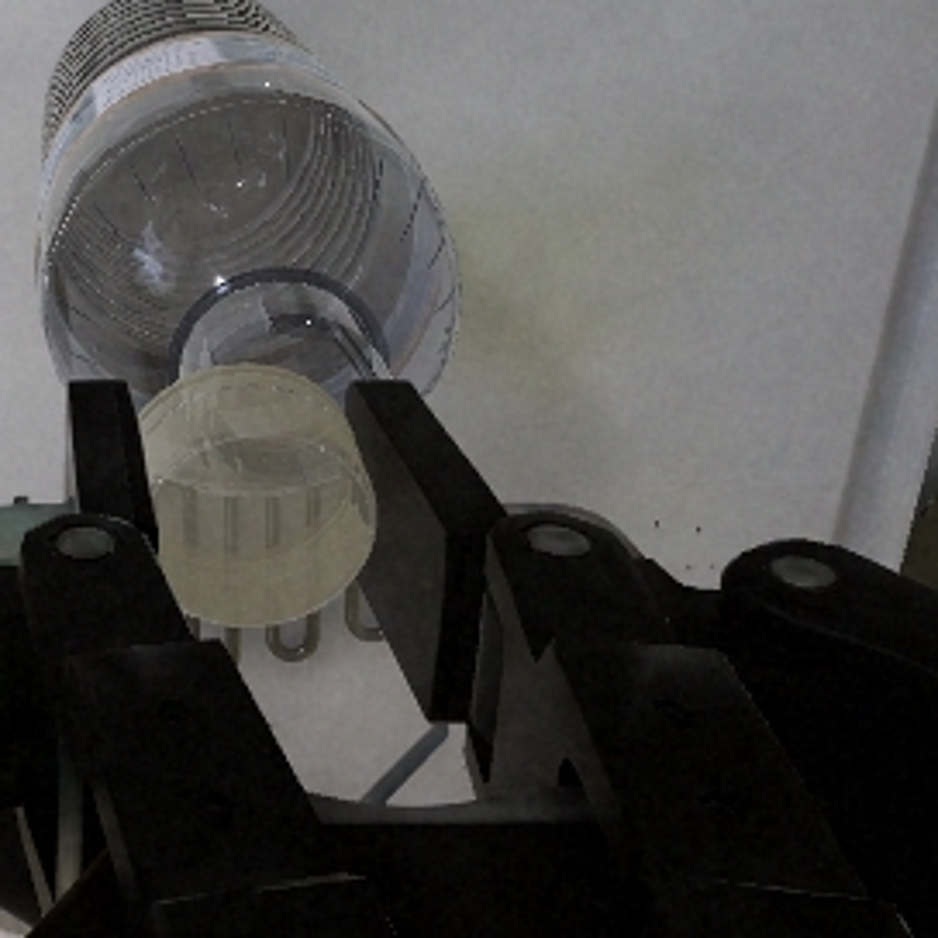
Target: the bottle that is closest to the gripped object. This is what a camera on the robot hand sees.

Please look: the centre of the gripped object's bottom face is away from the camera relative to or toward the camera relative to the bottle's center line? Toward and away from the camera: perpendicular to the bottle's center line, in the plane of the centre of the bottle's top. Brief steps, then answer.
Leading end at (237, 466), bottle at (290, 407)
Gap along the axis ≈ 7.5 mm
Pushed straight on, it lands at (230, 440)
Its miss has a component of 14.3 px away from the camera
Scale that way ≈ 7.63 px/mm
Offset = 14.3 / 7.63 = 1.9 mm
So: away
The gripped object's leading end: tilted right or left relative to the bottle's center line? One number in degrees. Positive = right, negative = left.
0
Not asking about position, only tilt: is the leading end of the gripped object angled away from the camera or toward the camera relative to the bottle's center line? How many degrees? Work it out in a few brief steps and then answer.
Leading end at (237, 466)
10 mm back along its center line: (251, 517)
If it were straight, that would be at (247, 505)
The difference has a component of 12.4 px away from the camera
At about 8.27 px/mm, that's 12.4 / 8.27 = 1.5 mm
Its rear end leans asin(1.5 / 10) = 9° that way, so its leading end points toward the camera
So: 9 degrees toward
